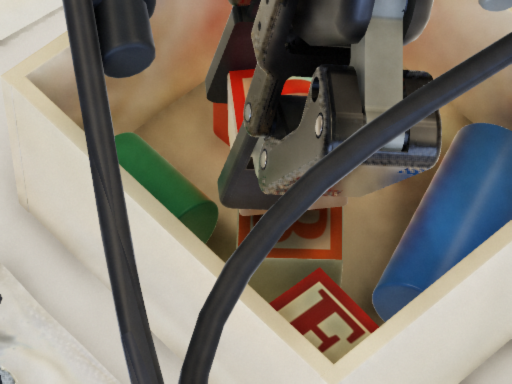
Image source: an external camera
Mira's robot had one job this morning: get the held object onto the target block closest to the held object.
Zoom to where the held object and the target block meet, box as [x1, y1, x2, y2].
[130, 40, 430, 340]
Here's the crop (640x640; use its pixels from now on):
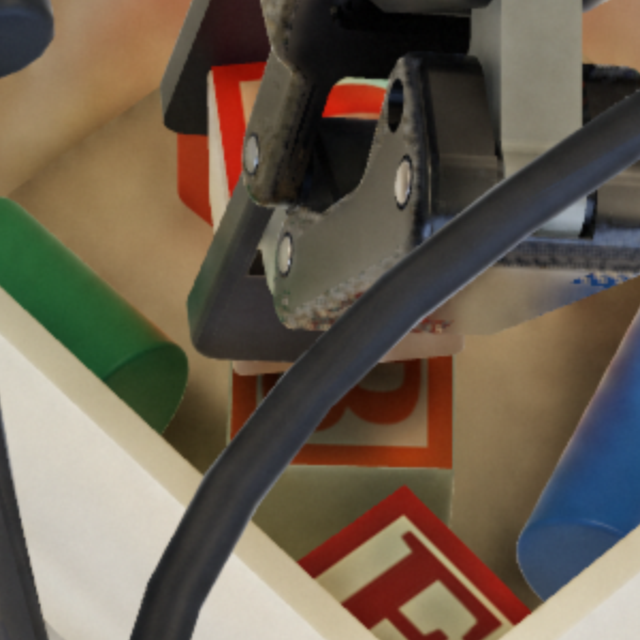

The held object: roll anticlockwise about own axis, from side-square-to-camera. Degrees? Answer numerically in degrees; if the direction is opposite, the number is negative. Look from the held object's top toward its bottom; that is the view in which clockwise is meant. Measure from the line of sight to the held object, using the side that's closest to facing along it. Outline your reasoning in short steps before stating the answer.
Across its bottom, its midline runs from (220, 285) to (449, 263)
Square to the camera, that would run from (220, 271) to (450, 278)
So it's rolled about 9° anticlockwise
=> 9

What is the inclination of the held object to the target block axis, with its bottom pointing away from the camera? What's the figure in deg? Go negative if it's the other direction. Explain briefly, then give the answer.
Bottom at (335, 274)
10 mm back along its center line: (336, 232)
If it were straight, that would be at (337, 230)
The difference has a component of 1.4 px nearer to the camera
At about 6.21 px/mm, that's 1.4 / 6.21 = 0.2 mm
Its top leans asin(0.2 / 10) = 1° that way, so its bottom points further from the camera
=> 1

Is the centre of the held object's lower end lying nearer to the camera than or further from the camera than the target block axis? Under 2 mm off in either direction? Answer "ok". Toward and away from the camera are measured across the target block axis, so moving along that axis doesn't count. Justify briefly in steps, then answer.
Bottom at (335, 274), target block at (342, 373)
Gap along the axis ≈ 6.0 mm
Pushed straight on, it lands at (334, 300)
Its miss has a component of 72.3 px further from the camera
Scale that way ≈ 6.21 px/mm
Offset = 72.3 / 6.21 = 11.6 mm
=> Further

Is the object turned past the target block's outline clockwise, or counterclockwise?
counterclockwise

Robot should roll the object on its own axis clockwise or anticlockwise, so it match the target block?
clockwise

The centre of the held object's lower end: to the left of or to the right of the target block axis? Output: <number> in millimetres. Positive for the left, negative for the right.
1.5

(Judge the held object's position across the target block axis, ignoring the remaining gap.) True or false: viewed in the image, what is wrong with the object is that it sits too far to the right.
False
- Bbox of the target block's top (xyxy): [225, 277, 456, 472]
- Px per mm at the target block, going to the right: 7.6
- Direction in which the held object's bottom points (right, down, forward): [0.00, 0.55, 0.84]
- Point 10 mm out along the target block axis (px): (344, 330)
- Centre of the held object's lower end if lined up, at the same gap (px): (343, 347)
